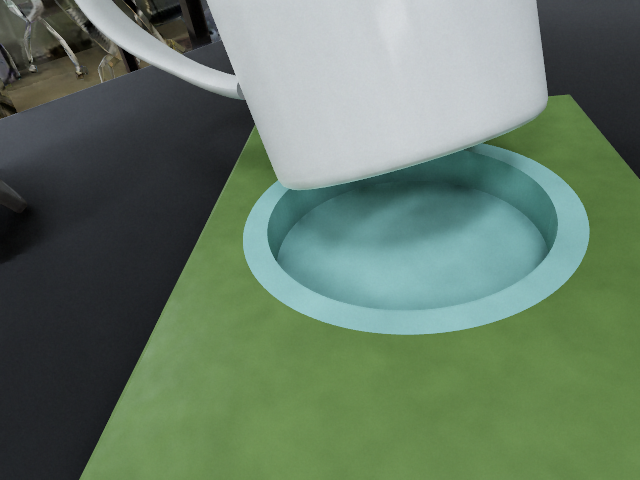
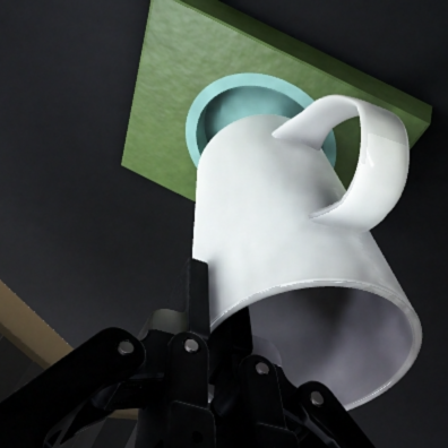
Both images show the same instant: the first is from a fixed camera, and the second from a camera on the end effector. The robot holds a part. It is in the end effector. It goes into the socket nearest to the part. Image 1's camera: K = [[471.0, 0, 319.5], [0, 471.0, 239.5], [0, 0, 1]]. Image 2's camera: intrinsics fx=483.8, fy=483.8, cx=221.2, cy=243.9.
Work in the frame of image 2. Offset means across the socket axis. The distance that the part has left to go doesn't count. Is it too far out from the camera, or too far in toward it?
Too far out from the camera, 1.3 mm.
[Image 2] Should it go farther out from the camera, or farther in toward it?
Farther in toward the camera, 1.3 mm.
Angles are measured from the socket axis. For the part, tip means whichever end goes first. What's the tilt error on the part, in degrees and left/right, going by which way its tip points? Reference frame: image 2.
20° left
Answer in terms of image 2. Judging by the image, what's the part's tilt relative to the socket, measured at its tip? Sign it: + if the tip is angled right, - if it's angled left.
-20°
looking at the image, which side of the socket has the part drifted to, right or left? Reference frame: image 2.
right
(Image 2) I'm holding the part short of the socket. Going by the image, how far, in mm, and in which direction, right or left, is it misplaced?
6.7 mm, right
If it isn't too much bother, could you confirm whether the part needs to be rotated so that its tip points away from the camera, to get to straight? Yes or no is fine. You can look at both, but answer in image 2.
No
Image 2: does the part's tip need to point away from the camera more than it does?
no
